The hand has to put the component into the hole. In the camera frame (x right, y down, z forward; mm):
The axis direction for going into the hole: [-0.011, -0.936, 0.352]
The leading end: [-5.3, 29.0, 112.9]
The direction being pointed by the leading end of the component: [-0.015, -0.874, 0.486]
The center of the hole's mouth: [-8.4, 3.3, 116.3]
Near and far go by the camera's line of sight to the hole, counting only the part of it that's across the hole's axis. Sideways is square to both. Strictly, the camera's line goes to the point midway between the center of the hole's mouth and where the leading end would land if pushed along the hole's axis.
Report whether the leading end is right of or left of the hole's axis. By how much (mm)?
3 mm right

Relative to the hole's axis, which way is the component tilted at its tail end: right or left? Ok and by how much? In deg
0 degrees

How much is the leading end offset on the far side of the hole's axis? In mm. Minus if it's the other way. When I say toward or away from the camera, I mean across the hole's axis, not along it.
+6

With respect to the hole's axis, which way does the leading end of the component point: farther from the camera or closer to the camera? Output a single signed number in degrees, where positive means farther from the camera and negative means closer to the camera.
+8
